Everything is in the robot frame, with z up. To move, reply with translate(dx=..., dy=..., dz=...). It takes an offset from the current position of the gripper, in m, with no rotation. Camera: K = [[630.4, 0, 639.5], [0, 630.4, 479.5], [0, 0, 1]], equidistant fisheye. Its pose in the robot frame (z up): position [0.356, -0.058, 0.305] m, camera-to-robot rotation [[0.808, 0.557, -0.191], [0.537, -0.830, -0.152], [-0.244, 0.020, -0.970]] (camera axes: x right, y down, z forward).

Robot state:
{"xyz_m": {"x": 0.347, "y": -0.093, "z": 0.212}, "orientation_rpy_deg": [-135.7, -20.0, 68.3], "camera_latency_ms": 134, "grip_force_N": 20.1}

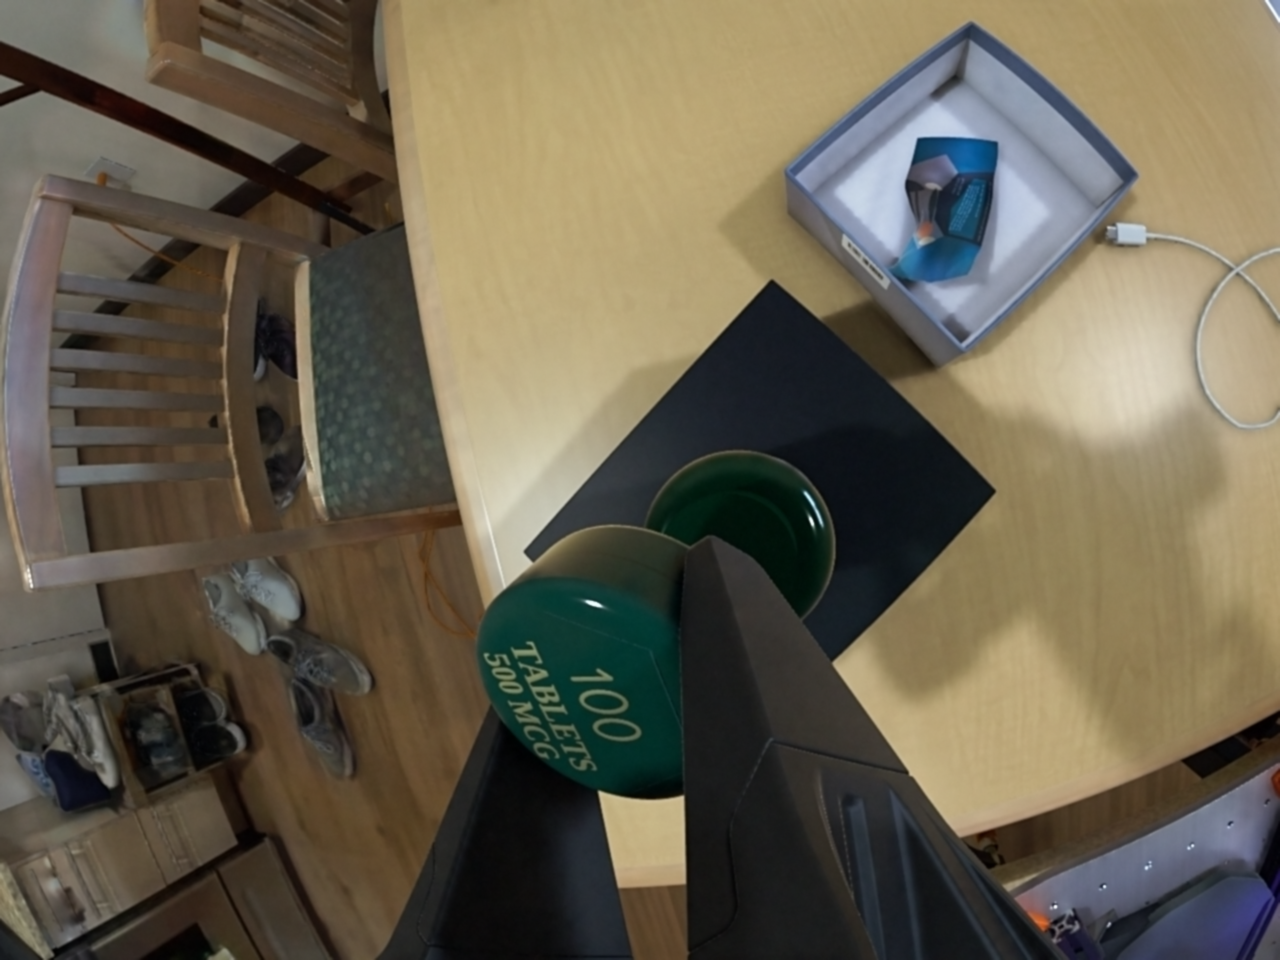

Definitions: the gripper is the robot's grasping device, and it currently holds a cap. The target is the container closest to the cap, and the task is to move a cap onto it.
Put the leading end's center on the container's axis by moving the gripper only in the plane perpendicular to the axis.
translate(dx=0.004, dy=0.009, dz=0.000)
